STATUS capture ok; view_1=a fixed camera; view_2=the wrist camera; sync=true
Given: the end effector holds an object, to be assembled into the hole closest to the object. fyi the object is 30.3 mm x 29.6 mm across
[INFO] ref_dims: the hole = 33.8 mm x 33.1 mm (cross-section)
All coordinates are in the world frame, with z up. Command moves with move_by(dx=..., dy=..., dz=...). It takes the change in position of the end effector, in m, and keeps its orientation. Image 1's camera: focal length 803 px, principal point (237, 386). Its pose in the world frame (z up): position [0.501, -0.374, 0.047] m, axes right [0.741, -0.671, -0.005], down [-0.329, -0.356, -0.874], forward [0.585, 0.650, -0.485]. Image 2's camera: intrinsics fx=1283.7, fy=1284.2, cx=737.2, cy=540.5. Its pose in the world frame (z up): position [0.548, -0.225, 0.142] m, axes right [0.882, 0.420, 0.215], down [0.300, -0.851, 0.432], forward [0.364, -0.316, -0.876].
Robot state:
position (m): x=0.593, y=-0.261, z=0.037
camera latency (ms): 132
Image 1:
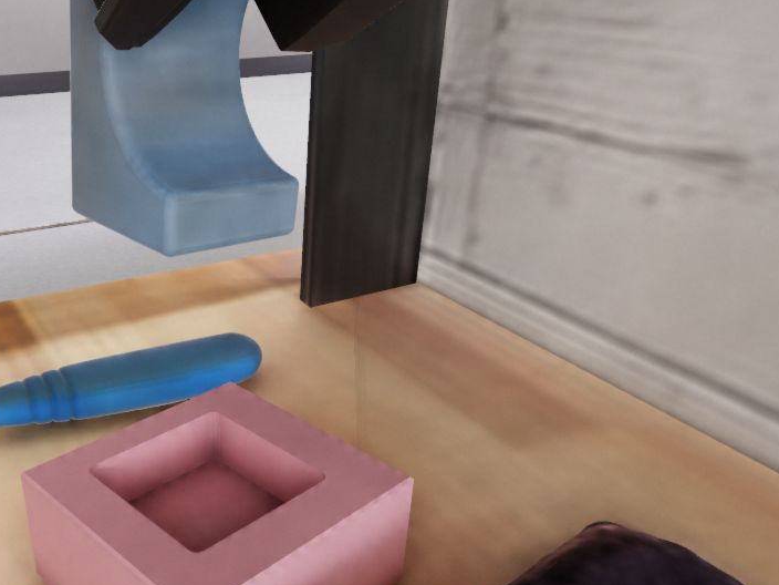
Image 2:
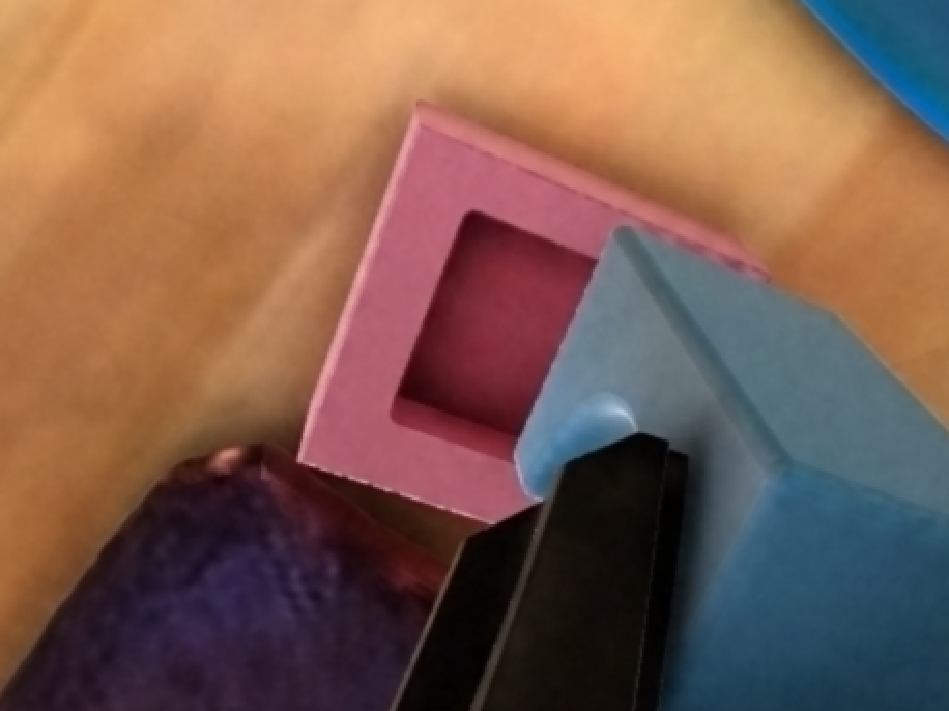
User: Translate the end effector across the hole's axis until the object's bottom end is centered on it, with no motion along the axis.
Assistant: move_by(dx=-0.008, dy=-0.015, dz=0.000)
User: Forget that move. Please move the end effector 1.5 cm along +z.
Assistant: move_by(dx=0.000, dy=0.000, dz=0.015)
